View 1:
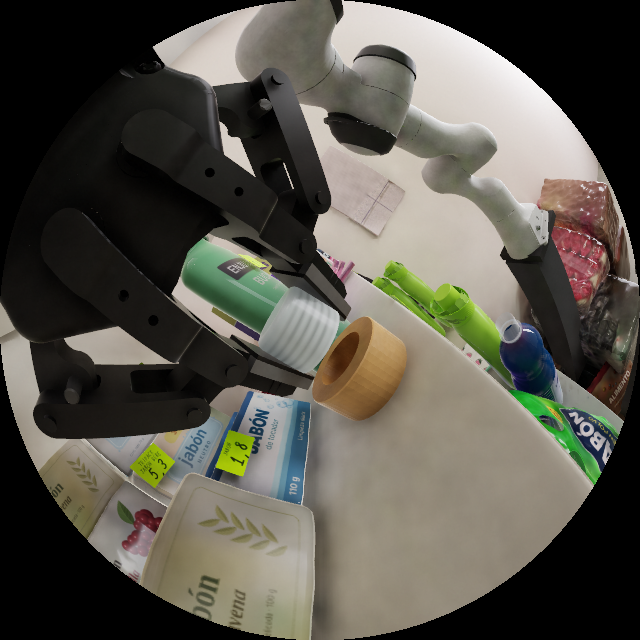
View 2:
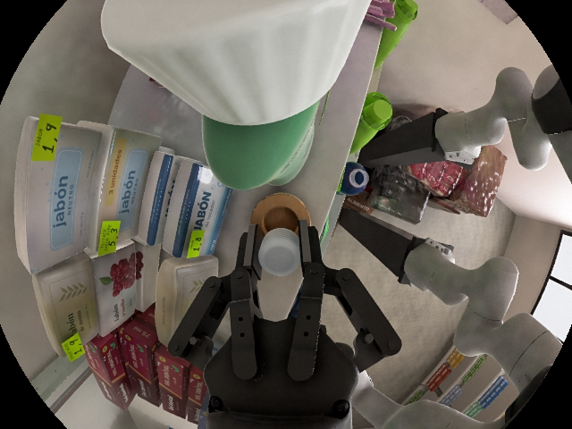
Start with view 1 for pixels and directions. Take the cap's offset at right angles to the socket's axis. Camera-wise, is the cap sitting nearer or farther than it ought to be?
nearer
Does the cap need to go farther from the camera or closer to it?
Farther from the camera, by 14 mm.
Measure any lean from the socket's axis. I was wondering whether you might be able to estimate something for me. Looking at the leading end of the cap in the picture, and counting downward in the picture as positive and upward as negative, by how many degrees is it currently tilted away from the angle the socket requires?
-3°
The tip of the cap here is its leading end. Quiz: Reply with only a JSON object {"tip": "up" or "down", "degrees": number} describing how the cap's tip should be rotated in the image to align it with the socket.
{"tip": "down", "degrees": 3}
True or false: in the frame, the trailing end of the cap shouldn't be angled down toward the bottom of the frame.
True
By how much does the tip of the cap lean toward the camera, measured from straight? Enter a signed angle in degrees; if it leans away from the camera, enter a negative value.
-6°
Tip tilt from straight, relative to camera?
6° away from the camera.
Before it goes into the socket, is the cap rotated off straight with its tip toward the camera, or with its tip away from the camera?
It's rotated with its tip away from the camera.
